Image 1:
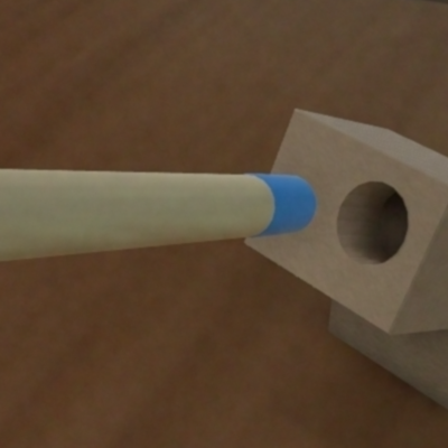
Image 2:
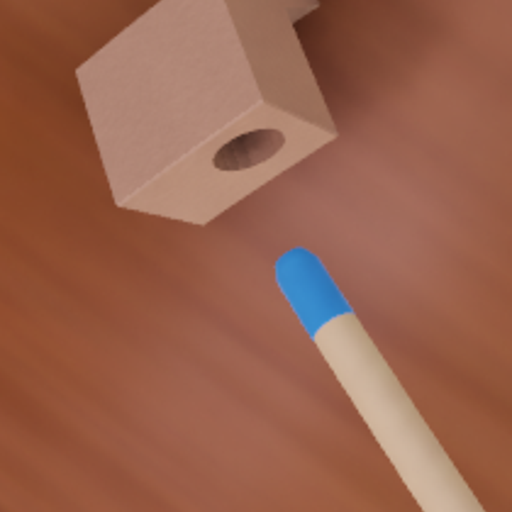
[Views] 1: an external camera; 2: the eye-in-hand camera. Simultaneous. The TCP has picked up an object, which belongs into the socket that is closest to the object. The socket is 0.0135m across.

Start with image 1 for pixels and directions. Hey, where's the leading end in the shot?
[297, 204]
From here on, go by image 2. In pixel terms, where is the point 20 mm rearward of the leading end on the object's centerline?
[352, 355]
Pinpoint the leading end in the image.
[290, 258]
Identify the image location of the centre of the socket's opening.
[249, 150]
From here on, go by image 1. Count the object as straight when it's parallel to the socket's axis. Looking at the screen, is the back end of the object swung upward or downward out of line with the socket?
downward
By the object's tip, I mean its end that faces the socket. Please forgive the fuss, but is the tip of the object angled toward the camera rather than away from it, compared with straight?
No
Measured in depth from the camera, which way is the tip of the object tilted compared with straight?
Away from the camera
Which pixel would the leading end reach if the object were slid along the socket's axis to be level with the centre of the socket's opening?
[383, 211]
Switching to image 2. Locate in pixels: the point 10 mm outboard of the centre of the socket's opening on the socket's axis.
[267, 198]
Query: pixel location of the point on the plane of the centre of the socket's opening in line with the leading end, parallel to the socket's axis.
[245, 144]
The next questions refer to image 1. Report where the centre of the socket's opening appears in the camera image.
[371, 223]
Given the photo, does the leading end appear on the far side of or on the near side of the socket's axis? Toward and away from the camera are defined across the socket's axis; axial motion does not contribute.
Near side
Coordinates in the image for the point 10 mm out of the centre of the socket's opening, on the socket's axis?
[336, 221]
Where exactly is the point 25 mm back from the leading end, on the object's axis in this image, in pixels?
[203, 207]
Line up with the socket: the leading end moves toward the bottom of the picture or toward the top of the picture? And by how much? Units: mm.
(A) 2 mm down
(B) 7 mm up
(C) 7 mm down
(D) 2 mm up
A
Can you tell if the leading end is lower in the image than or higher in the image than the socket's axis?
Higher
